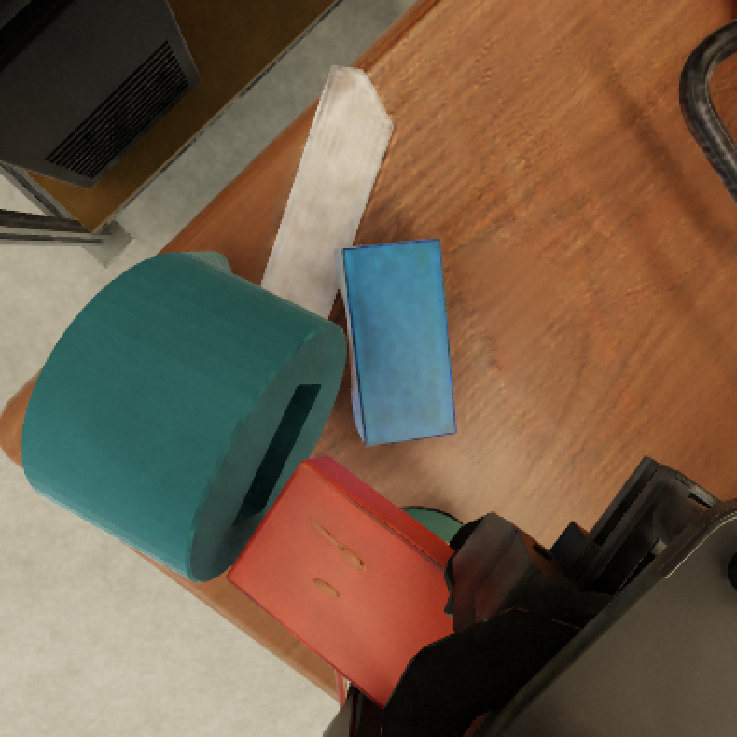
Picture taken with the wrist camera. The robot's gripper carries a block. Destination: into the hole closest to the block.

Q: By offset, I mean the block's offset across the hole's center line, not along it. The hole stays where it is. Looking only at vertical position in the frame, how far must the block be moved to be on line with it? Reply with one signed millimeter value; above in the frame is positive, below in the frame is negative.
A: +10.8 mm
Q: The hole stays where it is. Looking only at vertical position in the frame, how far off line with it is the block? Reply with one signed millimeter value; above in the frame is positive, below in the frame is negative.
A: -10.8 mm
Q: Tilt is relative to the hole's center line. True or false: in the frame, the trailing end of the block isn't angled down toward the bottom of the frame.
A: False
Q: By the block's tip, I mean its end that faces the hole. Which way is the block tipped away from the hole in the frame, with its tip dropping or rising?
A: rising
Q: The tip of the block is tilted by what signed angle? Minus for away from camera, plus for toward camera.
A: -2°
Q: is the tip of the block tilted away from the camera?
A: yes
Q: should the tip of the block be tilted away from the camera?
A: no
